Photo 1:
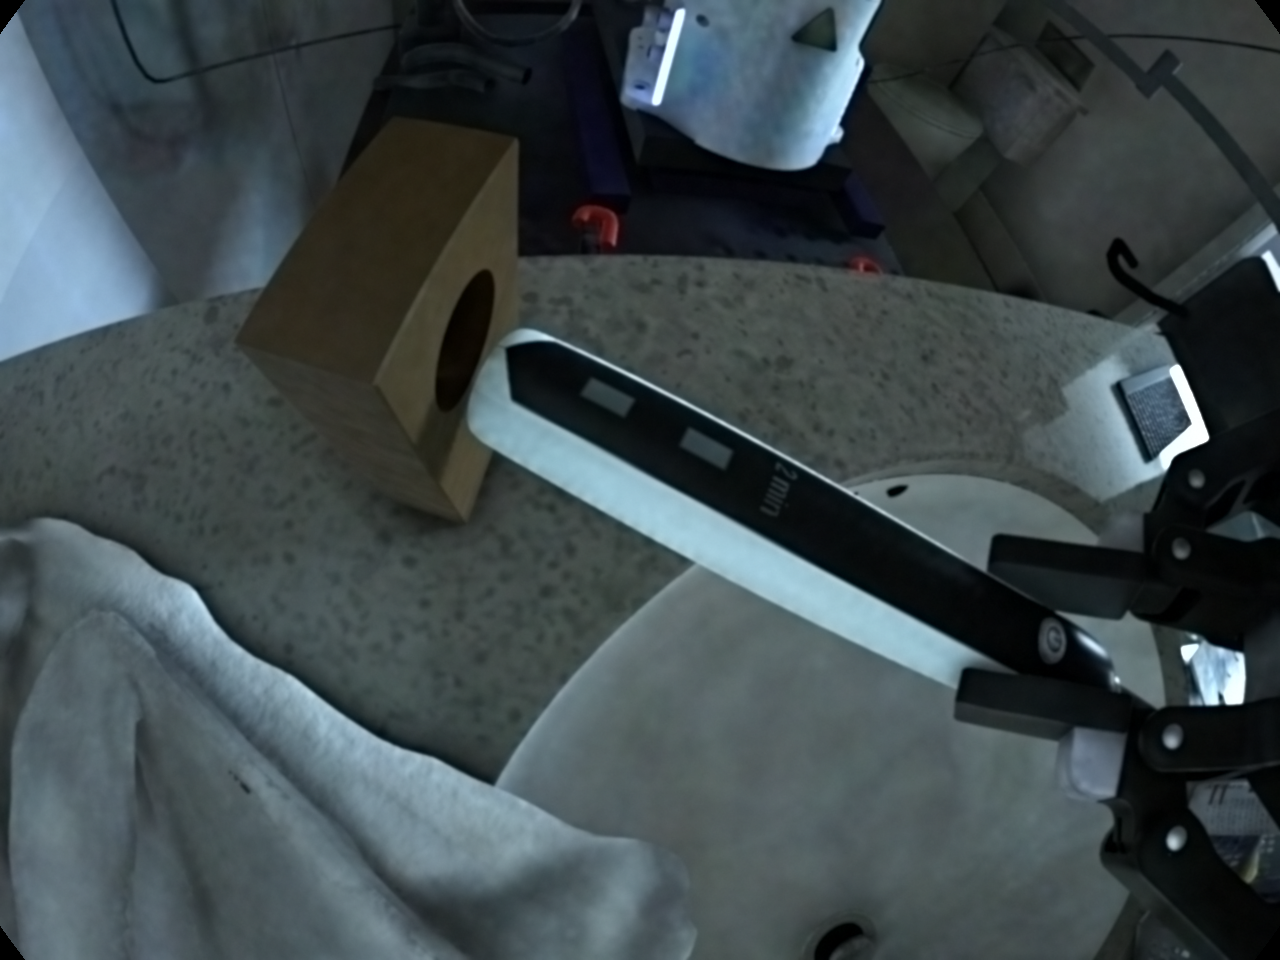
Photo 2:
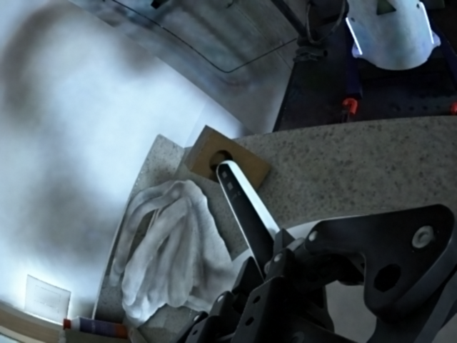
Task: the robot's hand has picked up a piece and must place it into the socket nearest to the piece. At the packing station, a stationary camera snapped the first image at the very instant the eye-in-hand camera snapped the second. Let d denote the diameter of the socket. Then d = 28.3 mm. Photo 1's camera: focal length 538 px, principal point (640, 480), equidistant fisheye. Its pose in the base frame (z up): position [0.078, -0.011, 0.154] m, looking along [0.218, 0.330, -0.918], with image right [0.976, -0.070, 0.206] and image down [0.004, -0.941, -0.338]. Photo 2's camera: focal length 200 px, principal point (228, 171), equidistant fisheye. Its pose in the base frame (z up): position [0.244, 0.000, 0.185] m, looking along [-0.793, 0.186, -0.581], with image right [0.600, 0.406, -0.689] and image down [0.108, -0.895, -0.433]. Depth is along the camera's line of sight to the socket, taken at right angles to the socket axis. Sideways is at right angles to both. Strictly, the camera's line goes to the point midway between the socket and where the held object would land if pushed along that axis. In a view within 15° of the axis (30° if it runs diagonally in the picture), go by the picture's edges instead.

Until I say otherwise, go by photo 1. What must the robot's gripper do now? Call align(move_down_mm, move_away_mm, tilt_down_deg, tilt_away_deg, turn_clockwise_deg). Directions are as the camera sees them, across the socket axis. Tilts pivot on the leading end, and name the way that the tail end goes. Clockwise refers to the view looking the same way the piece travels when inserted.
align(-5.4, -4.1, -8, 9, 0)
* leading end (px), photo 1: (498, 380)
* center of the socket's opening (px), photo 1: (466, 341)
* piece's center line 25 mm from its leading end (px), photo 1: (613, 438)
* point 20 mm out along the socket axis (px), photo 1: (567, 372)
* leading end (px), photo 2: (226, 169)
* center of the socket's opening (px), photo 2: (221, 162)
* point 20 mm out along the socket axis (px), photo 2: (229, 169)
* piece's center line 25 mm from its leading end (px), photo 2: (233, 182)
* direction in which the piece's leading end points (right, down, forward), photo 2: [-0.28, -0.52, 0.81]
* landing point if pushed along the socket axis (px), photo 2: (223, 166)
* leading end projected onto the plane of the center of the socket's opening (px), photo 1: (463, 370)
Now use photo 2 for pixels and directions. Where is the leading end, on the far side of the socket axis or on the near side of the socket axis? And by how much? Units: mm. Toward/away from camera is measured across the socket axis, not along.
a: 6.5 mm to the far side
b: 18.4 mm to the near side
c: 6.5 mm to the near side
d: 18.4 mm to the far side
a
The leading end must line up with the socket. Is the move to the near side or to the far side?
near side
